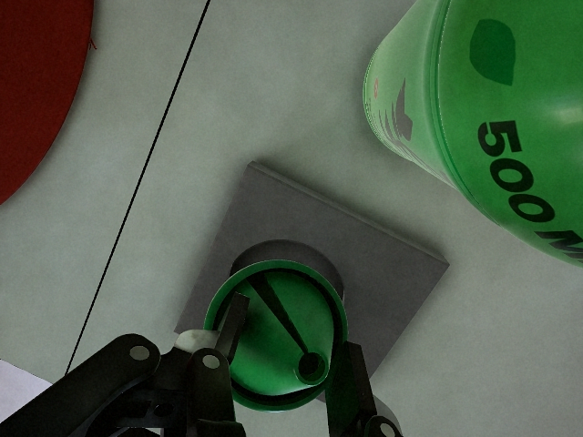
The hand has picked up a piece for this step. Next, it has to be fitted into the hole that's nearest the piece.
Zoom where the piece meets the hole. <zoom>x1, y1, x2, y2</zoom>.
<zoom>120, 77, 480, 437</zoom>
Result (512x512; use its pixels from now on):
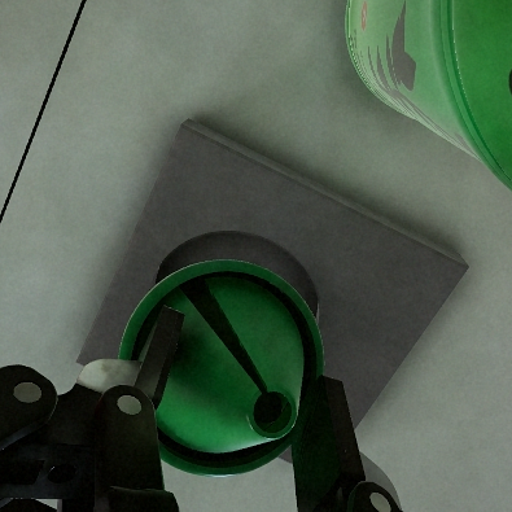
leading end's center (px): [221, 361]
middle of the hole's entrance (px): [232, 311]
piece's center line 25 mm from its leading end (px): [234, 374]
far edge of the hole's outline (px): [215, 381]
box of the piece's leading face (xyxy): [117, 260, 315, 467]
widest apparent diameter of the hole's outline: 172 px
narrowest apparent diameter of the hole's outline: 151 px
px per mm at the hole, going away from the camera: 2.1
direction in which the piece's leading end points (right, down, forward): [-0.21, 0.14, 0.97]
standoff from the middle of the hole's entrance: 35.2 mm
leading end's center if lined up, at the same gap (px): [220, 361]
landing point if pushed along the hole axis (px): [233, 310]
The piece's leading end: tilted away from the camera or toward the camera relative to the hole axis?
away
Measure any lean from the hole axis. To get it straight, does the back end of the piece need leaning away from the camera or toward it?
Away from the camera
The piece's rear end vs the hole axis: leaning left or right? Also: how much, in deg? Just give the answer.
right, 11.5°
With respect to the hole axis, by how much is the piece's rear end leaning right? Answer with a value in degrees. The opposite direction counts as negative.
11.5
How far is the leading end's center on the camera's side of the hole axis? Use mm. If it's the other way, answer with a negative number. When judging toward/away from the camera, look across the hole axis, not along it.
0.4
